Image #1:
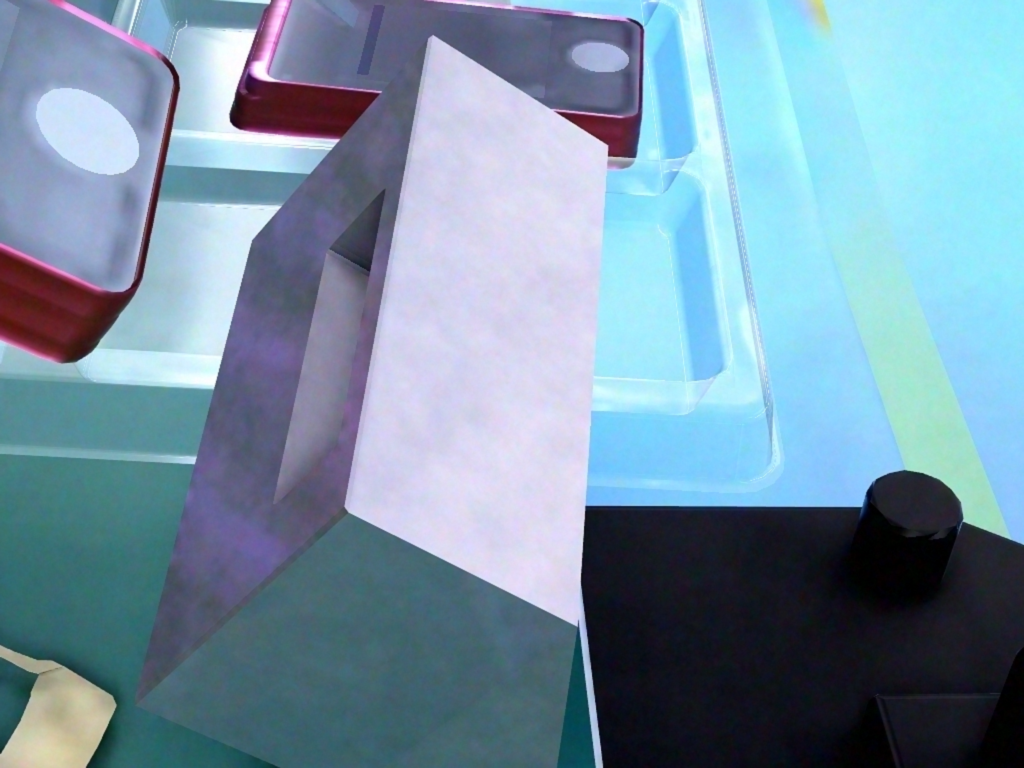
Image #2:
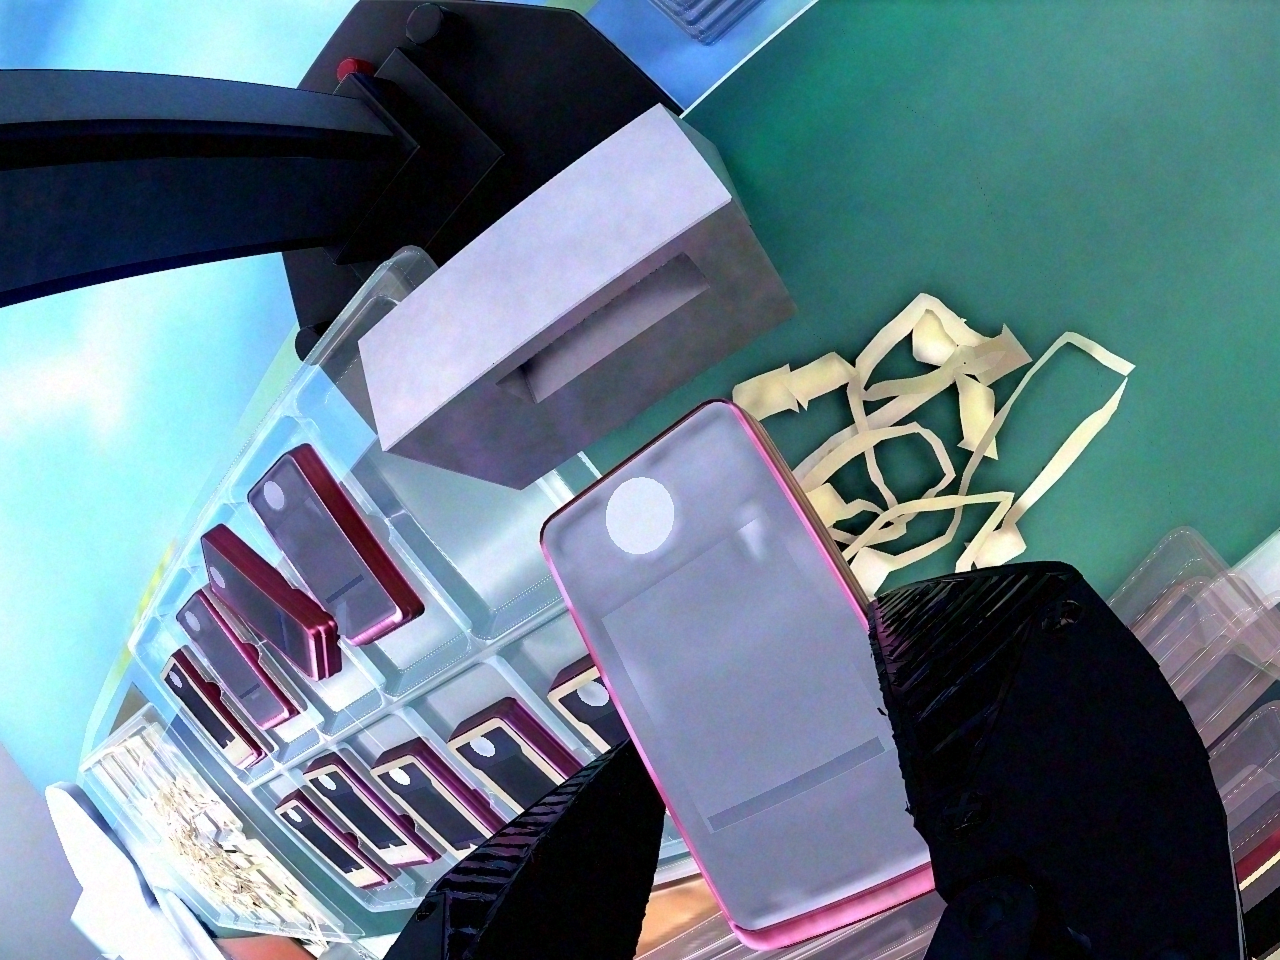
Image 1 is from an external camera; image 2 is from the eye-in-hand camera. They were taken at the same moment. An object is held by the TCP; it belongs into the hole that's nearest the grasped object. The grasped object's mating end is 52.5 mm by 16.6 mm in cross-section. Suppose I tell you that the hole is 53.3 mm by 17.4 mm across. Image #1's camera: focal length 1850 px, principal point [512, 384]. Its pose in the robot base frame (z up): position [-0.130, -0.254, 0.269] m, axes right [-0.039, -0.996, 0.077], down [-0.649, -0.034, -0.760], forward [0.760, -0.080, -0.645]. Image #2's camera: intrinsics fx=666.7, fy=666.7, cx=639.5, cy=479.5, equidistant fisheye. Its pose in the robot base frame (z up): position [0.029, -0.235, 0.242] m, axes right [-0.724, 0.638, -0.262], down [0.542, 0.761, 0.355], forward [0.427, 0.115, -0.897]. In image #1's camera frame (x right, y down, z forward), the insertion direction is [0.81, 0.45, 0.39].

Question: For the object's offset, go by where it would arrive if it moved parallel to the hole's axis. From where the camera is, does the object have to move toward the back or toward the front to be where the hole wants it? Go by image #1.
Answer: front
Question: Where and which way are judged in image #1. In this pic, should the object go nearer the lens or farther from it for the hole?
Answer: Nearer
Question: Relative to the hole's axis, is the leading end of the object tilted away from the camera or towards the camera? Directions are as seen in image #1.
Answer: away
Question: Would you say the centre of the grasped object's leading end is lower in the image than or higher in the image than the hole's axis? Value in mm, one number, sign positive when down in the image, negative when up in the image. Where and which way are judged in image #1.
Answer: -2.6
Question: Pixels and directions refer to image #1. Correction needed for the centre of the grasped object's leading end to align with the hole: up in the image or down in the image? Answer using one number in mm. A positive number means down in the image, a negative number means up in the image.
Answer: 2.6
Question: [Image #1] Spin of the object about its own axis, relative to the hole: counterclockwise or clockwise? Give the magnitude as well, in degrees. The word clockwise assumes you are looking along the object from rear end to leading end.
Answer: counterclockwise, 2.3°
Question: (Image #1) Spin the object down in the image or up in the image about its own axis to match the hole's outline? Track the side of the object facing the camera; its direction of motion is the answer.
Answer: down
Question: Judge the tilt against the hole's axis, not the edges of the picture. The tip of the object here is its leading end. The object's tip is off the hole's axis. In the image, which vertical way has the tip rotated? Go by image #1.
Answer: Up
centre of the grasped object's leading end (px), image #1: [138, 214]
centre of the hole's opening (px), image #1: [331, 339]
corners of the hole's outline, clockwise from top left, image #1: [386, 185], [337, 445], [271, 508], [327, 249]
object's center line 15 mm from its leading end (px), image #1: [41, 168]
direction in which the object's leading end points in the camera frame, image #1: [0.82, 0.39, 0.42]
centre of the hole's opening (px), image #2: [602, 333]
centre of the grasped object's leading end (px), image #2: [639, 466]
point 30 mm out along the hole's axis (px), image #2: [654, 440]
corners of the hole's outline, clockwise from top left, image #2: [493, 384], [684, 250], [712, 285], [535, 404]
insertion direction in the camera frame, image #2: [-0.38, -0.85, 0.36]
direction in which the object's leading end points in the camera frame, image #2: [-0.44, -0.82, 0.37]
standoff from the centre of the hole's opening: 32.2 mm
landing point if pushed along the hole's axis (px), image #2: [586, 351]
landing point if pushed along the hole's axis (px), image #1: [329, 318]
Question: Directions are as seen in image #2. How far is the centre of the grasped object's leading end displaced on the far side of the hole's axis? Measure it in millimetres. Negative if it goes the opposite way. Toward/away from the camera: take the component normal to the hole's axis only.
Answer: 4.0
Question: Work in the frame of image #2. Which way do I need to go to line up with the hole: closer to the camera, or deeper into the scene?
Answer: Closer to the camera.
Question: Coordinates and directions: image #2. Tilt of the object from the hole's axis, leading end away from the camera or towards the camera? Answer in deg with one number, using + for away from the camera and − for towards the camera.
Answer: 0.3
